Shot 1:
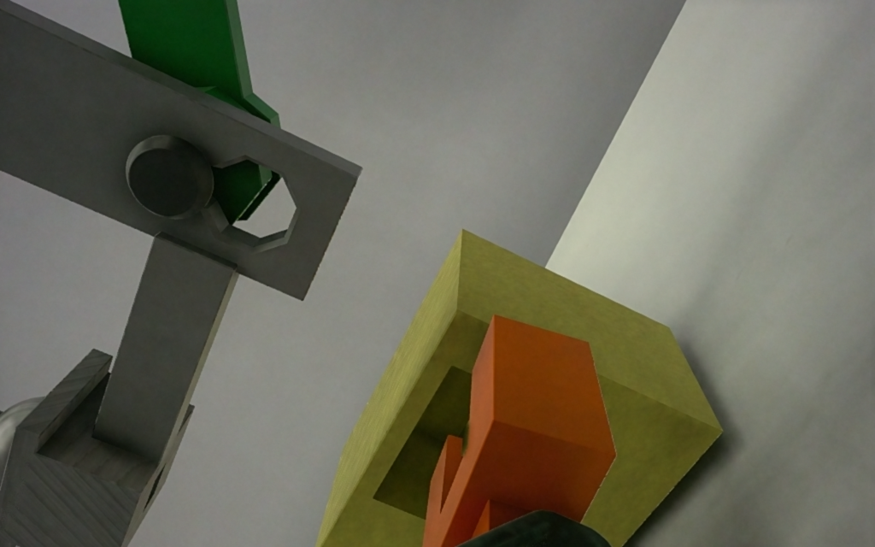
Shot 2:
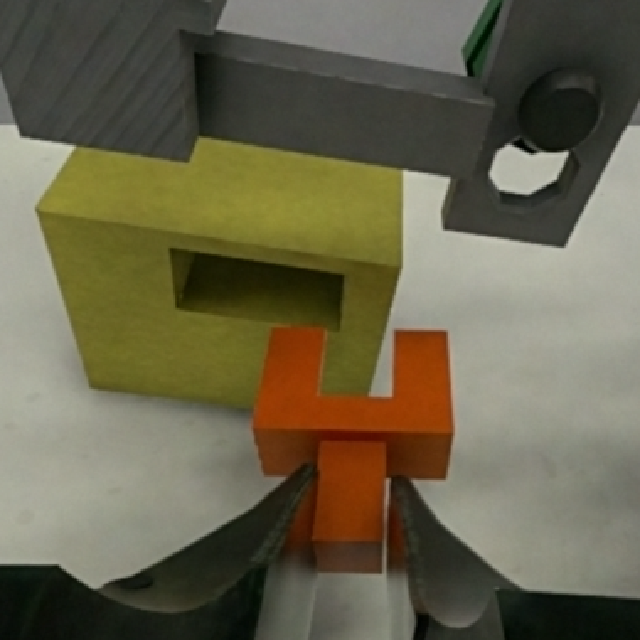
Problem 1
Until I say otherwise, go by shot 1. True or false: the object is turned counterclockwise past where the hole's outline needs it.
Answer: True

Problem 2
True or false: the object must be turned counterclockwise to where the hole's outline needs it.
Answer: False

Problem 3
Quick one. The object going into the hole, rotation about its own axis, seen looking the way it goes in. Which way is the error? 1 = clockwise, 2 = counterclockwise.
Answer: 2

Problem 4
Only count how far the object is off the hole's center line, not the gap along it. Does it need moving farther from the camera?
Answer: Yes.

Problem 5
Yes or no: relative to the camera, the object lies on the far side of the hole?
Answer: No

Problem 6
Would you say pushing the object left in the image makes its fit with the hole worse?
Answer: No

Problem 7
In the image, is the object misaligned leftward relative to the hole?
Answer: No
